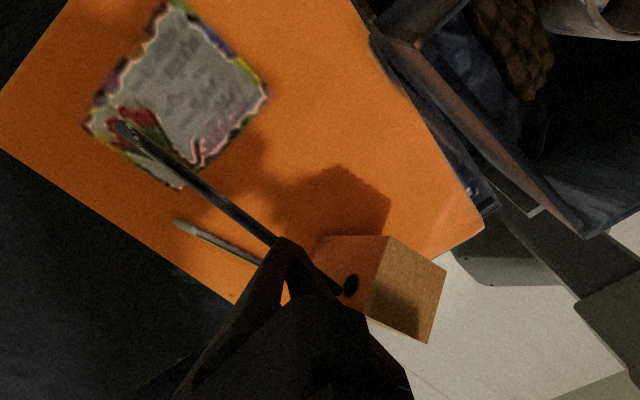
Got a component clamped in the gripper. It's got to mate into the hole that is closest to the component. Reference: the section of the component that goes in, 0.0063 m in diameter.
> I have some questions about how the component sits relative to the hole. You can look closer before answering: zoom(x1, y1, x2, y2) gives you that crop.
zoom(300, 270, 400, 370)
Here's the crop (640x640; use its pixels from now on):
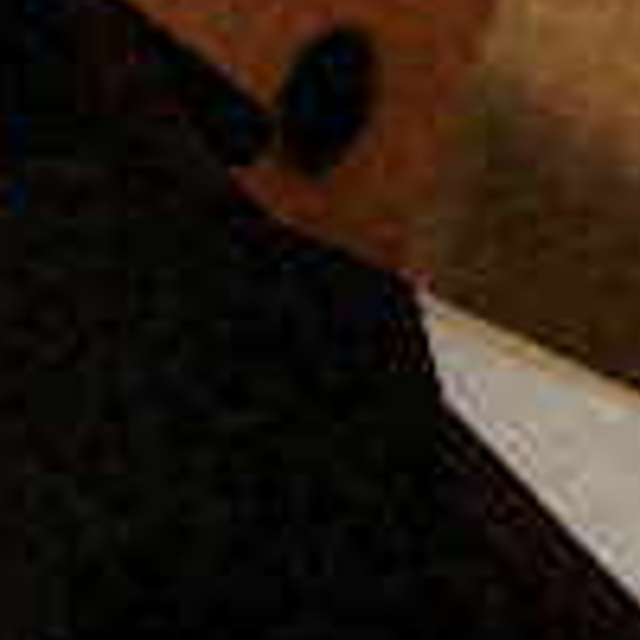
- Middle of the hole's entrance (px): [324, 99]
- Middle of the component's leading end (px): [260, 148]
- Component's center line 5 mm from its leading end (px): [213, 112]
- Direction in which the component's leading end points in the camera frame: [0.77, 0.62, 0.15]
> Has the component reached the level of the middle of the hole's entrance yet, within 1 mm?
No
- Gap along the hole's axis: 4.8 mm
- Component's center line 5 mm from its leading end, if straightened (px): [213, 124]
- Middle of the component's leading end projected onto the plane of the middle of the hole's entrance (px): [305, 170]
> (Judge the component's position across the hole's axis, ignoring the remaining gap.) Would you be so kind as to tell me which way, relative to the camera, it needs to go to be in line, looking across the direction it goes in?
Away from the camera
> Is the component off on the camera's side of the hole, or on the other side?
the camera's side
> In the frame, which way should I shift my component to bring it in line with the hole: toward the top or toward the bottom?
top
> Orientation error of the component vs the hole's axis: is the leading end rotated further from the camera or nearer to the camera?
Nearer
